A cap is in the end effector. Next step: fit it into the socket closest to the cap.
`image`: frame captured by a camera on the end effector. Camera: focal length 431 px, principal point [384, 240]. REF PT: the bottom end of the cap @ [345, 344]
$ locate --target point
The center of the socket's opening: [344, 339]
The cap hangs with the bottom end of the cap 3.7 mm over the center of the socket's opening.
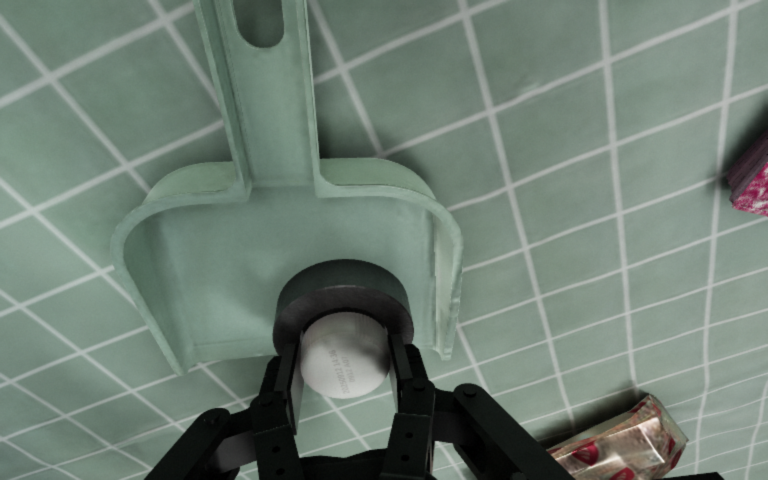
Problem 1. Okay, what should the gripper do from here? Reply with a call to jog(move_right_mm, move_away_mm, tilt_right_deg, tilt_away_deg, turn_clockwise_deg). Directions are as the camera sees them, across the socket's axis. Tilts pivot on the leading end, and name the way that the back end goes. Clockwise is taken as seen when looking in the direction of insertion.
jog(-0.3, 0.1, 0, 5, 0)
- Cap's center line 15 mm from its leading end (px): [345, 368]
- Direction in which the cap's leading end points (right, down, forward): [-0.09, -0.51, 0.86]
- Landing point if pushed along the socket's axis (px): [345, 338]
